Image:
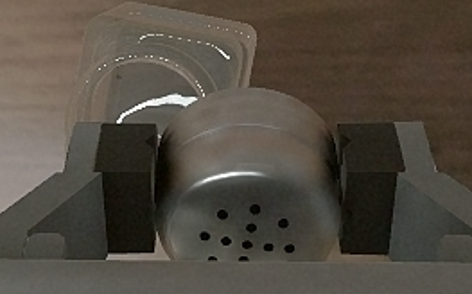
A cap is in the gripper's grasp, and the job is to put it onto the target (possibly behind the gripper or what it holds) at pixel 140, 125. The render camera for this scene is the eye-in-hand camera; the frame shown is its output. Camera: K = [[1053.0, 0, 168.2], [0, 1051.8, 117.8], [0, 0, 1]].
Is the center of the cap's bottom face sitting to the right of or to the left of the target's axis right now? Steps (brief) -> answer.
Leading end at [246, 163], target at [140, 125]
Gap along the axis ≈ 13.0 mm
Pushed straight on, it lands at [247, 152]
Its miss has a component of 106.4 px to the right
Scale that way ≈ 5.15 px/mm
Offset = 106.4 / 5.15 = 20.7 mm
Answer: right

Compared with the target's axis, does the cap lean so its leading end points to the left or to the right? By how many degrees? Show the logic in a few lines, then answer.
Leading end at [246, 163]
20 mm back along its center line: [247, 234]
If it were straight, that would be at [245, 184]
The difference has a component of 1.9 px to the right
At about 6.12 px/mm, that's 1.9 / 6.12 = 0.3 mm
Its tail end leans asin(0.3 / 20) = 1° that way, so its leading end points to the left
Answer: left, 1°

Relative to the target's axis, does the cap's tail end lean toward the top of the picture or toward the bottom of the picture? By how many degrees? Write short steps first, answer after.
Leading end at [246, 163]
20 mm back along its center line: [247, 234]
If it were straight, that would be at [245, 184]
The difference has a component of 53.5 px toward the bottom of the picture
At about 5.98 px/mm, that's 53.5 / 5.98 = 8.9 mm
Its tail end leans asin(8.9 / 20) = 26° that way, so its leading end points toward the top of the picture
Answer: down, 26°

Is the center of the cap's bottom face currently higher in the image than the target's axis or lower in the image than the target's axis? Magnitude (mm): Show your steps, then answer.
Leading end at [246, 163], target at [140, 125]
Gap along the axis ≈ 13.0 mm
Pushed straight on, it lands at [247, 152]
Its miss has a component of 26.0 px toward the bottom of the picture
Scale that way ≈ 5.1 px/mm
Offset = 26.0 / 5.1 = 5.1 mm
Answer: lower, 5.1 mm

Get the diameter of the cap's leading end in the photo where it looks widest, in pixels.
181 px

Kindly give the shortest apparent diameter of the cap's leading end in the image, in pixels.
145 px

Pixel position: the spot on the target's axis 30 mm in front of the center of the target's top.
[121, 148]

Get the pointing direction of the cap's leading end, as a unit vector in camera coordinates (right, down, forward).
[0.06, -0.55, 0.83]
